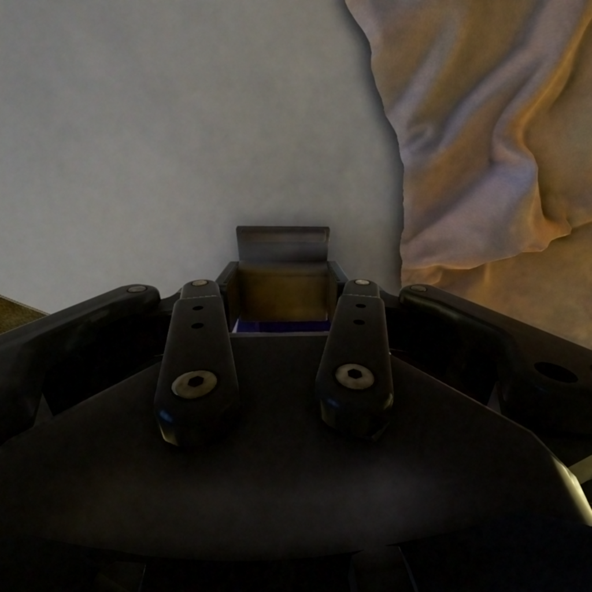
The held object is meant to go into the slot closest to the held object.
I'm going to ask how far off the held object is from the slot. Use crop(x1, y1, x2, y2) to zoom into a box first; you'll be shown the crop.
crop(170, 190, 370, 390)
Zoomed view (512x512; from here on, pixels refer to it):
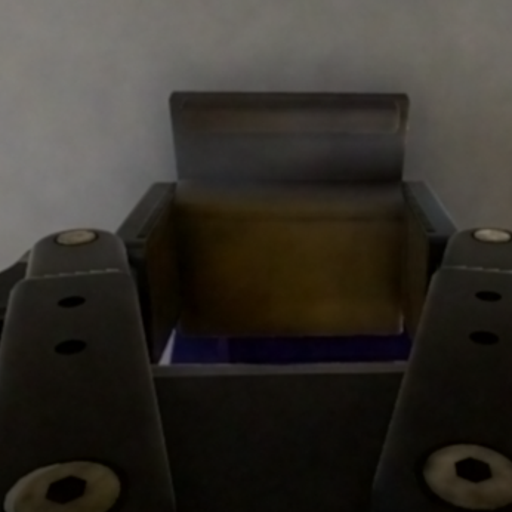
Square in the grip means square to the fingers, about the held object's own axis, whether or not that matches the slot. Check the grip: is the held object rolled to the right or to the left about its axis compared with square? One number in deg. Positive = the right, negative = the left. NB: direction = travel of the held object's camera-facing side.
+1
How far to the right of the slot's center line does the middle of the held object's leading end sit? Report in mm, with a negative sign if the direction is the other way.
-7.2
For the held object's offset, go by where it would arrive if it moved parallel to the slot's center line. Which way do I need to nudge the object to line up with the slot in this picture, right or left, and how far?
Right, 7.2 mm
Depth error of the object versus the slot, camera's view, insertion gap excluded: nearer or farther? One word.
farther
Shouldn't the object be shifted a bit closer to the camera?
Yes
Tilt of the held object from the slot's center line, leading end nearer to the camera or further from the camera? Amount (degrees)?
nearer, 5°
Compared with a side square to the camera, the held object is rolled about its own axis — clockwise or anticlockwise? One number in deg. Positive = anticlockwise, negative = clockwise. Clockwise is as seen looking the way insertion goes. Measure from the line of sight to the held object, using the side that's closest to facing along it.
+1
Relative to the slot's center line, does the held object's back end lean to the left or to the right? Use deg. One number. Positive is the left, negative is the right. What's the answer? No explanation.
-1
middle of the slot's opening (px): (326, 324)
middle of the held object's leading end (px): (291, 307)
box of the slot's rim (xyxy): [216, 289, 439, 364]
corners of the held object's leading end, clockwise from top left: (190, 280), (388, 278), (401, 337), (179, 340)
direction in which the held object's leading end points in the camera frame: [-0.03, 0.81, 0.58]
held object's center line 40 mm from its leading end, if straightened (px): (288, 134)
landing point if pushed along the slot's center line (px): (291, 318)
